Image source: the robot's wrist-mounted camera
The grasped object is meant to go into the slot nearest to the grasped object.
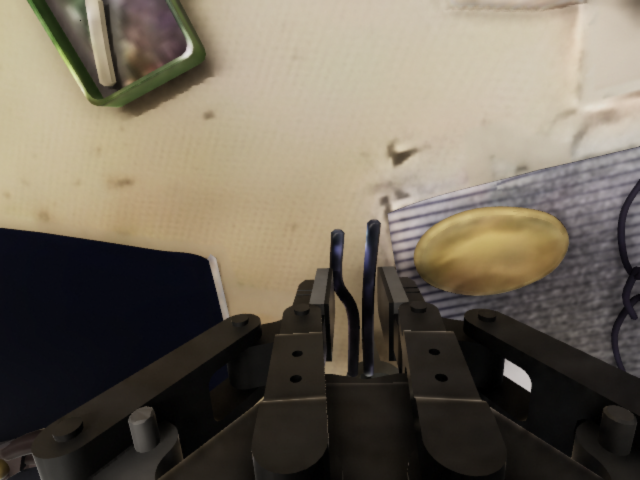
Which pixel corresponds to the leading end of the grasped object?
(360, 376)

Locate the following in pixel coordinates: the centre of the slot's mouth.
(374, 377)

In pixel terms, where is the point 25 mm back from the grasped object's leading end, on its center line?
(361, 327)

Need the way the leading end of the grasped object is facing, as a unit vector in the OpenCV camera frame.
[0.01, 0.96, 0.29]

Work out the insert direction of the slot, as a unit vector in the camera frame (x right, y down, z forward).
[0.04, 0.95, 0.30]

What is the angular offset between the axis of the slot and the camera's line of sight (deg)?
52.1

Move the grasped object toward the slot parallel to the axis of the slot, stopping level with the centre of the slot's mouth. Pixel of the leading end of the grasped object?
(360, 379)

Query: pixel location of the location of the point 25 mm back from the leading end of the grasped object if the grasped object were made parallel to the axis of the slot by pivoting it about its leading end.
(360, 328)

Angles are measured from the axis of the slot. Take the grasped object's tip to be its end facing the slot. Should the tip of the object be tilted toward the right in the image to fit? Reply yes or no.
yes

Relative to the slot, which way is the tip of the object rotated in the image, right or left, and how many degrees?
Left, 1.7 degrees

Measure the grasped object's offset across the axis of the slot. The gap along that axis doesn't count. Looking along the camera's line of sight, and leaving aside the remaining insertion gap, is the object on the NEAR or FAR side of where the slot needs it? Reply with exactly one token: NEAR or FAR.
NEAR

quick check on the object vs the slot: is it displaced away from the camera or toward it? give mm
toward the camera, 1.5 mm

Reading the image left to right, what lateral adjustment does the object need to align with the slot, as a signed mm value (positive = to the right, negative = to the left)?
+6.5 mm

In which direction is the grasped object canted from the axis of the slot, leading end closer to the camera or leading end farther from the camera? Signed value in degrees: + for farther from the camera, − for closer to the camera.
-0.9
